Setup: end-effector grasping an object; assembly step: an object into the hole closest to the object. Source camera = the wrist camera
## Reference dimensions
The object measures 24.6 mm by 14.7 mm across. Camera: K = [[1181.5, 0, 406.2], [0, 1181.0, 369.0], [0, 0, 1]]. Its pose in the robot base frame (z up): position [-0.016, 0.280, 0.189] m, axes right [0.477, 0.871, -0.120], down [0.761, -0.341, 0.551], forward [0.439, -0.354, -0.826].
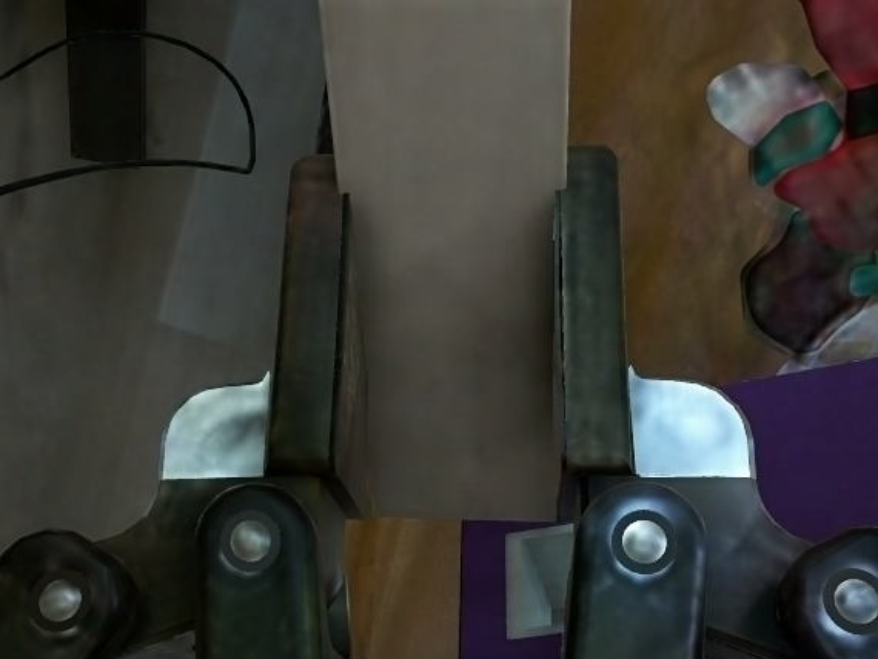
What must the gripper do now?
Swing the object's back end 16.1° left and 4.2° to the near side, pivoting on its leading end. Move the object 13.7 mm right and 6.2 mm to the near side. Then push it straight in.
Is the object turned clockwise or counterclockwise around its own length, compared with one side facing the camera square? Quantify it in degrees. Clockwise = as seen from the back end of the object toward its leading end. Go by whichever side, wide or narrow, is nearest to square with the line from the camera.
Clockwise, 4.8°
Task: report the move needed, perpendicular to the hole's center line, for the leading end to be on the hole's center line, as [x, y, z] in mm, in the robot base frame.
[3.4, 14.5, 2.1]
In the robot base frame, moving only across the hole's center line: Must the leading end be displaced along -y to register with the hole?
No
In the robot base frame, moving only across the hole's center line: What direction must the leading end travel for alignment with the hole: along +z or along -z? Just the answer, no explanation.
+z
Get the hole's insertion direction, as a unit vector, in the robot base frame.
[0.96, -0.19, -0.21]
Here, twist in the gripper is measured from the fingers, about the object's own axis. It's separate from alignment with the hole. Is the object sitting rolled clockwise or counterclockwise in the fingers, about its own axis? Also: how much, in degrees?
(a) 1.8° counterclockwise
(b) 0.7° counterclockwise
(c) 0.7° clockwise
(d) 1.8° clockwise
d
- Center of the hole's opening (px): (608, 570)
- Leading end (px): (467, 483)
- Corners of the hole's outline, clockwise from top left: (521, 539), (691, 513), (704, 604), (523, 628)
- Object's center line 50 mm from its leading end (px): (454, 148)
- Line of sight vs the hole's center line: 36.0°
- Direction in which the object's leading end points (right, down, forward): [0.06, 0.80, 0.60]
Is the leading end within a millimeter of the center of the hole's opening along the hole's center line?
No
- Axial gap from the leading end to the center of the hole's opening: 21.4 mm
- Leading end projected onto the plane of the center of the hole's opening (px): (507, 572)
